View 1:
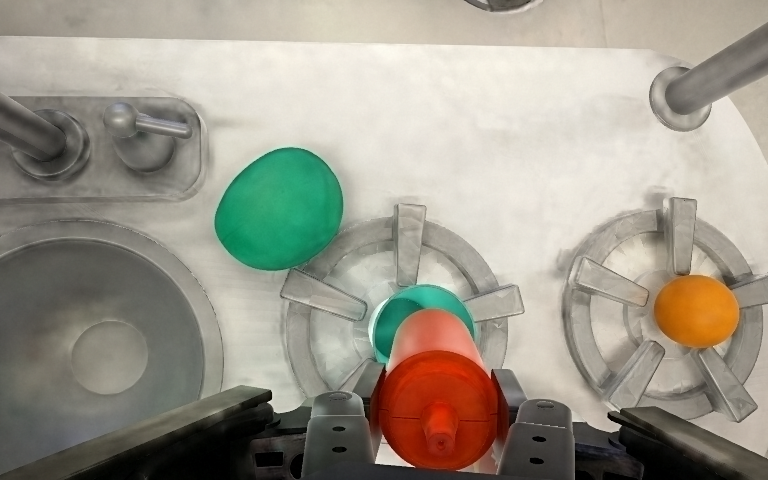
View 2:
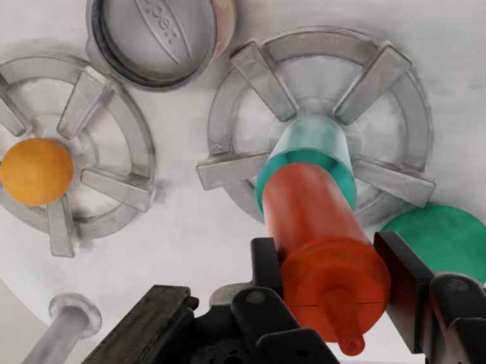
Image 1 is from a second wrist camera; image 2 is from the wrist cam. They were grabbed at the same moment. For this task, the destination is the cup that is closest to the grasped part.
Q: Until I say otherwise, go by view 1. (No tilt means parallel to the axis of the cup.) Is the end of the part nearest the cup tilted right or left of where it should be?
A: right
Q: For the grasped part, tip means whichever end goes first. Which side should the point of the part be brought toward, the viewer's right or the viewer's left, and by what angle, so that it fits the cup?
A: The viewer's left, 12°
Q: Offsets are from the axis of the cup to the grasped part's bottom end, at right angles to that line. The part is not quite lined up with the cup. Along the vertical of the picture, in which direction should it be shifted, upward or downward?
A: Upward
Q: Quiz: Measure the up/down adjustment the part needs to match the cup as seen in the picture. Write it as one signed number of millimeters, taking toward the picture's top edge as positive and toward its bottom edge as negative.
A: +4 mm
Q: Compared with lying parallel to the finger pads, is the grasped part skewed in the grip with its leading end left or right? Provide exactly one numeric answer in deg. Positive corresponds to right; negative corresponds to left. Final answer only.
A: -2
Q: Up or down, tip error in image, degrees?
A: Up 7°
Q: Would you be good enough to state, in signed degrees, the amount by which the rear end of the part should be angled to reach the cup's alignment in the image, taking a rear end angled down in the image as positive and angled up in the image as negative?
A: -7°
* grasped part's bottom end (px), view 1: [432, 347]
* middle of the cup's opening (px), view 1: [425, 337]
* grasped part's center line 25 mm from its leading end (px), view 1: [434, 361]
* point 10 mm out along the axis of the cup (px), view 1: [429, 339]
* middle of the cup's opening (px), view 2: [304, 195]
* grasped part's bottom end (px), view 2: [300, 198]
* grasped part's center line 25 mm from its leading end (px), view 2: [307, 218]
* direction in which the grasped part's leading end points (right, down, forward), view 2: [-0.01, -0.30, 0.95]
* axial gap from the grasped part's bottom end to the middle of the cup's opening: 10 mm
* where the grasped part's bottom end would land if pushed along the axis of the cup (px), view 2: [302, 188]
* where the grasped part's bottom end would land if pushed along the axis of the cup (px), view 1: [427, 345]
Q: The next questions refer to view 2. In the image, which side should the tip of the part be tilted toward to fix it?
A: Right
